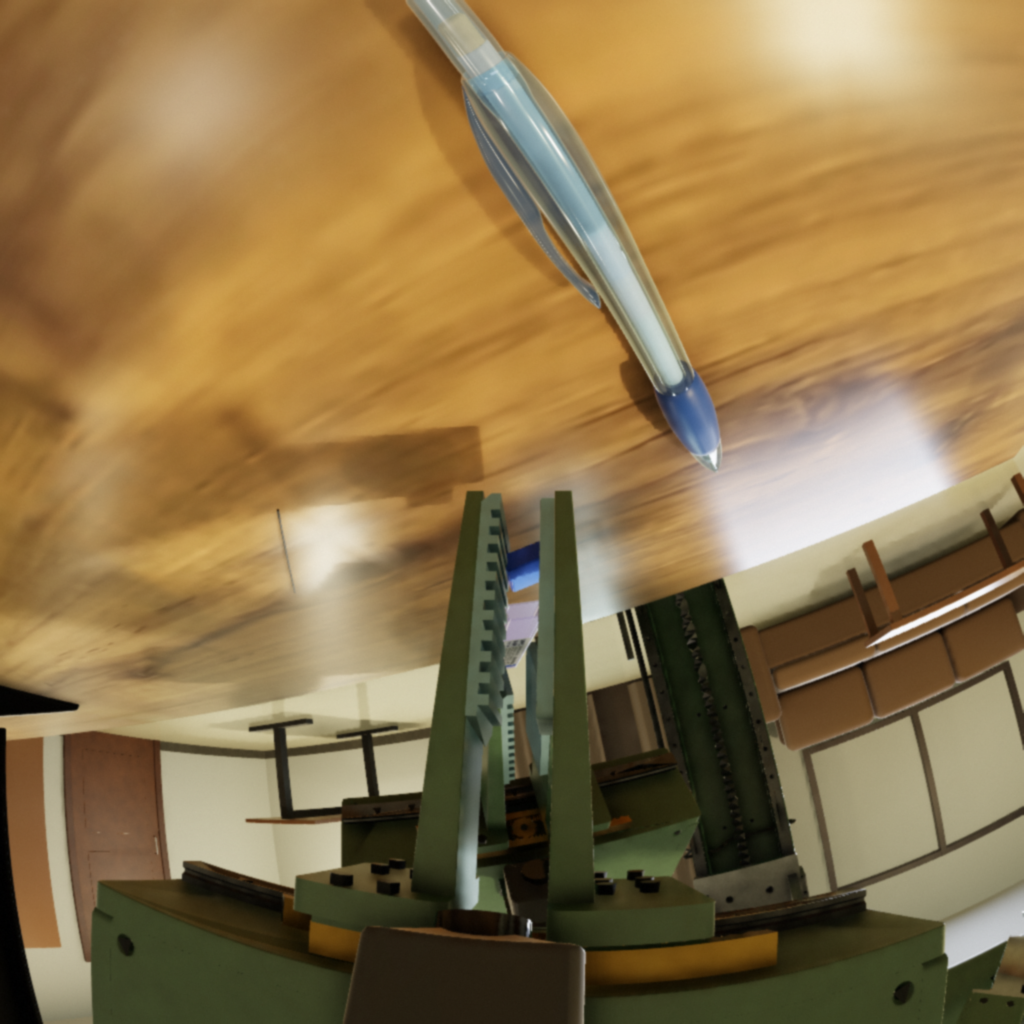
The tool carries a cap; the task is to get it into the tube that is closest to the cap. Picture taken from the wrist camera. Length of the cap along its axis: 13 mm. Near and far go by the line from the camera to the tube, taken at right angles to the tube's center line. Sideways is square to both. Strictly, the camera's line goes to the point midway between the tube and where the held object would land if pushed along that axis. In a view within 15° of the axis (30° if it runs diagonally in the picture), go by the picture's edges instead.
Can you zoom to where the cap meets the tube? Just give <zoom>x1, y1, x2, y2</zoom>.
<zoom>480, 540, 580, 640</zoom>
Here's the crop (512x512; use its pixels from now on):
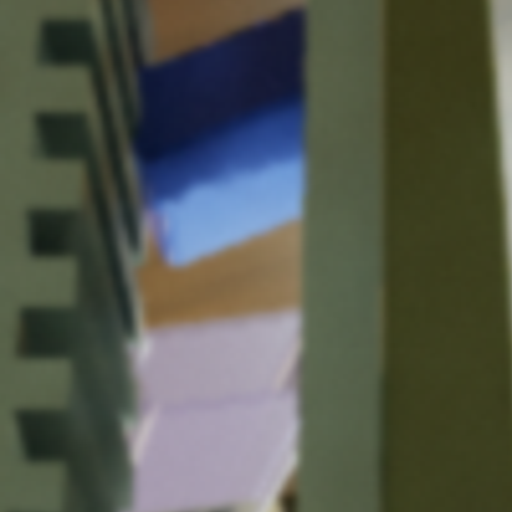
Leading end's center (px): (242, 210)
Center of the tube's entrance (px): (234, 360)
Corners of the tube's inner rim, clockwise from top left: (137, 338), (318, 314), (331, 382), (149, 407)
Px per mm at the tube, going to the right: 19.5
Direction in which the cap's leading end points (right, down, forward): [0.08, 0.58, 0.81]
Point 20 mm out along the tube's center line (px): (291, 226)
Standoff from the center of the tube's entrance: 6.7 mm
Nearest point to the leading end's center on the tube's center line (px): (252, 319)
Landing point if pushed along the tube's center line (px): (225, 255)

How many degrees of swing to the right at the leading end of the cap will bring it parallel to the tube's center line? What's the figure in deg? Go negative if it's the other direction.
-12

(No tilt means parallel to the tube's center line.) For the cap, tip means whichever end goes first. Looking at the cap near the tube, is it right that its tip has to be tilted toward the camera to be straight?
No

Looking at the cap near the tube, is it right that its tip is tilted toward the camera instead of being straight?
Yes

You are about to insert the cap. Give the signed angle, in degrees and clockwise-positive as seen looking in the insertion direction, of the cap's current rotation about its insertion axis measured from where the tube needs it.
-13°

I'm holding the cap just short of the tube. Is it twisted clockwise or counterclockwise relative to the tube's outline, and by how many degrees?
Counterclockwise, 13 degrees.

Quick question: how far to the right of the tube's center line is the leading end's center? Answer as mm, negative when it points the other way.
-2.4

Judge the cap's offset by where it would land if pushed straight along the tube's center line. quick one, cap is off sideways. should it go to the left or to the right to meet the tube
to the right

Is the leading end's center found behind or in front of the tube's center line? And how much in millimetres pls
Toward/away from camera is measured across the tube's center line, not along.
Behind, 5.2 mm

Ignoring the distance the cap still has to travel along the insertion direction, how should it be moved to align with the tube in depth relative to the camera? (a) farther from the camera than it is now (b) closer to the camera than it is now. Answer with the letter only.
b

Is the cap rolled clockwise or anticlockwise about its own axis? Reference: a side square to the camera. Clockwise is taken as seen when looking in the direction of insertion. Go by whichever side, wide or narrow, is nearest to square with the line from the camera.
Anticlockwise
